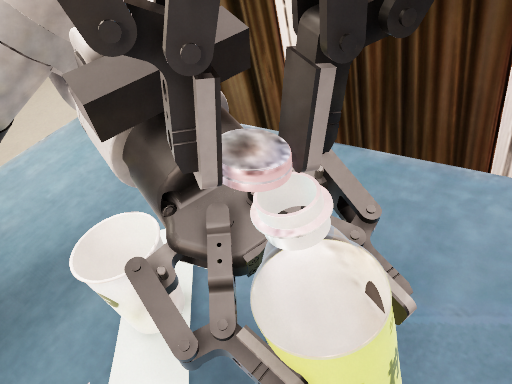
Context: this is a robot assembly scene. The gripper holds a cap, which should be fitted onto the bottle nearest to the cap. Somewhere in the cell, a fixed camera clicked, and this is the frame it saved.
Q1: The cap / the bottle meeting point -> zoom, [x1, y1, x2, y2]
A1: [150, 60, 370, 280]
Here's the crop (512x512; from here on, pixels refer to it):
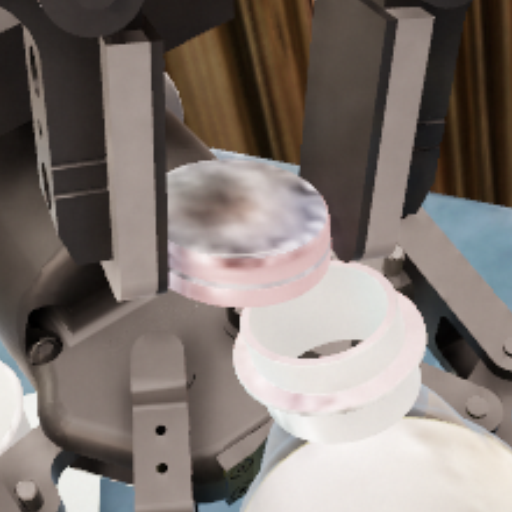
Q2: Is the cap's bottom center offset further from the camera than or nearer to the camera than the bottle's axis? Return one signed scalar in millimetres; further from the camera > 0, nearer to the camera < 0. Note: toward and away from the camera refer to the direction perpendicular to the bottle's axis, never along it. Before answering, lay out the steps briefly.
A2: Bottom at (236, 250), bottle at (317, 308)
Gap along the axis ≈ 12.1 mm
Pushed straight on, it lands at (253, 309)
Its miss has a component of 14.8 px further from the camera
Scale that way ≈ 4.09 px/mm
Offset = 14.8 / 4.09 = 3.6 mm
Answer: 3.6
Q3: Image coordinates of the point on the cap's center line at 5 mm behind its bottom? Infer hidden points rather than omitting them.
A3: (238, 222)
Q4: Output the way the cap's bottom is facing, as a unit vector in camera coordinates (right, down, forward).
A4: [-0.06, 0.78, 0.62]
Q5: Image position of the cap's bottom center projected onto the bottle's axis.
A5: (303, 247)
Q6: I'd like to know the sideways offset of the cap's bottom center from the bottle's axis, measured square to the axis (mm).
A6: 10.4
